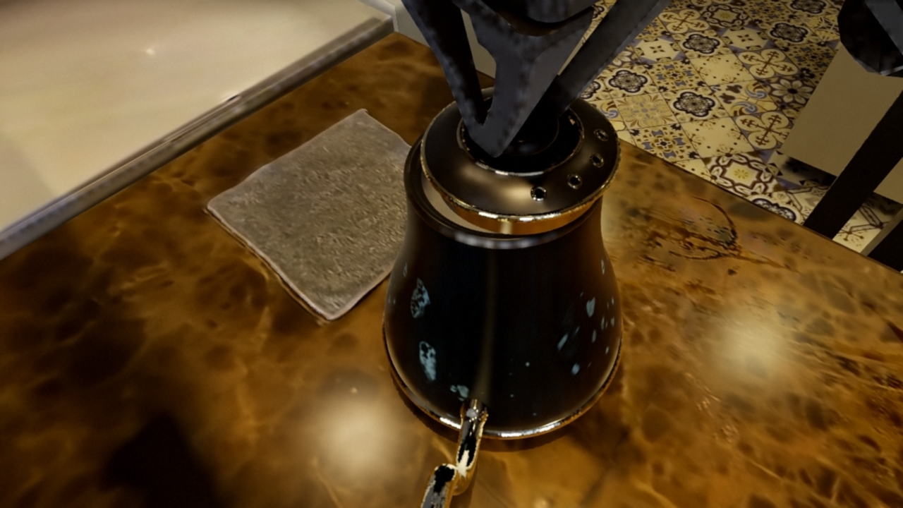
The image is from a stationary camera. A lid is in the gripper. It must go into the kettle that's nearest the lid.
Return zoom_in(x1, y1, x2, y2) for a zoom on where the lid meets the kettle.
zoom_in(350, 30, 740, 420)
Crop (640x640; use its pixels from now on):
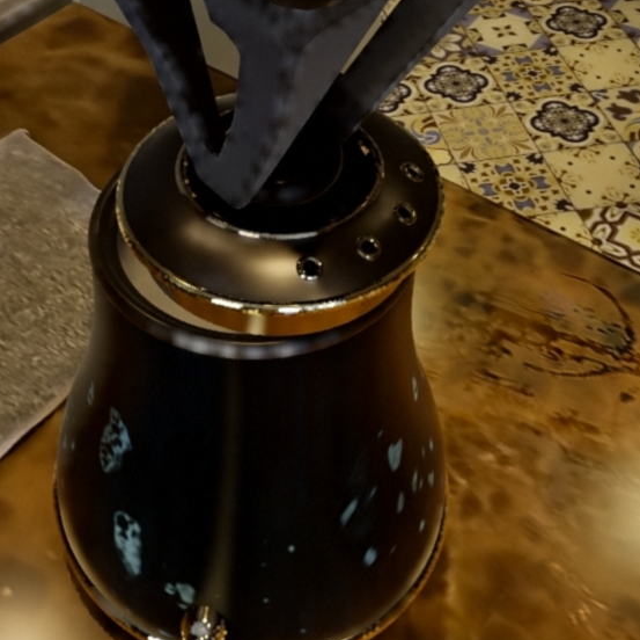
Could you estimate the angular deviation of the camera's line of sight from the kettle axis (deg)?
47
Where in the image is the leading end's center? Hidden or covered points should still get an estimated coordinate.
(274, 231)
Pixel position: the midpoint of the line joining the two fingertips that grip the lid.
(272, 160)
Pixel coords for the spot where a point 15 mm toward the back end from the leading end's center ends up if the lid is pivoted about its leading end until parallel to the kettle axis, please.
(277, 186)
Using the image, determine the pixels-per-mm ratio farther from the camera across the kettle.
2.5
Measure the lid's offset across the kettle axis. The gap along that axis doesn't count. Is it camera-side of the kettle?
Yes.
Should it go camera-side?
No.
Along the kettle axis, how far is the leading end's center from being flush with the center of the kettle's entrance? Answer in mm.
7.8 mm
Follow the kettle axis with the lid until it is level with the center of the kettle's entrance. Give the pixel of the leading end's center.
(273, 253)
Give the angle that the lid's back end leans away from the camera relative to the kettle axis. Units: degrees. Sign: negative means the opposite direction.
0
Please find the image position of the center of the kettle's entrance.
(251, 218)
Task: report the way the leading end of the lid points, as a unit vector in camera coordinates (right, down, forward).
[0.07, 0.60, 0.80]
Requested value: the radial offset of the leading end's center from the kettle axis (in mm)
14.8
